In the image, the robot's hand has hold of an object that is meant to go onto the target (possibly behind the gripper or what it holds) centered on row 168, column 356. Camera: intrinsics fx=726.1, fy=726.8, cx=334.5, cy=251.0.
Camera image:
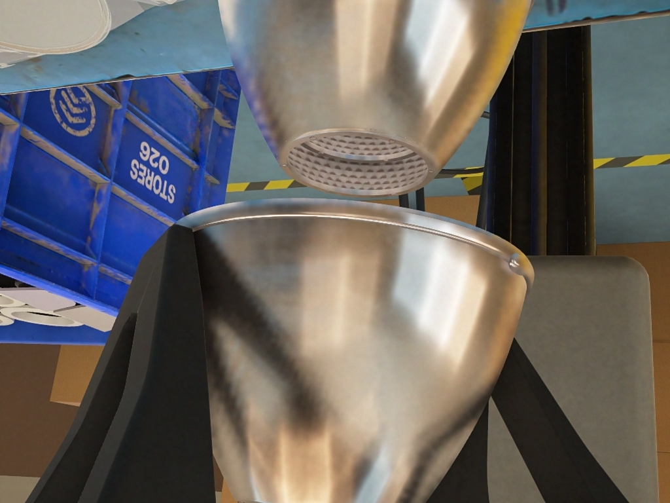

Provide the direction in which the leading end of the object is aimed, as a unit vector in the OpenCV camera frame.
[0.09, -0.95, 0.31]

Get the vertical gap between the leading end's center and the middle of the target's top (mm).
20.4 mm

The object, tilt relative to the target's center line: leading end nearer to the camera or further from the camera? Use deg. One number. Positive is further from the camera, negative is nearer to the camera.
1

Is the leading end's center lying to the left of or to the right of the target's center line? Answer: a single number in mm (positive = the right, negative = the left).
-0.3

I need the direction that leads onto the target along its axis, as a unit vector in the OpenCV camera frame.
[0.09, -0.95, 0.30]

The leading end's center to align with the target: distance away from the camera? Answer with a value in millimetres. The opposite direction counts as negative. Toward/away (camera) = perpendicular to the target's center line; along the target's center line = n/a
-2.8

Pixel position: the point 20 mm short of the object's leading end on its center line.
(337, 369)

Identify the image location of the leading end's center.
(346, 268)
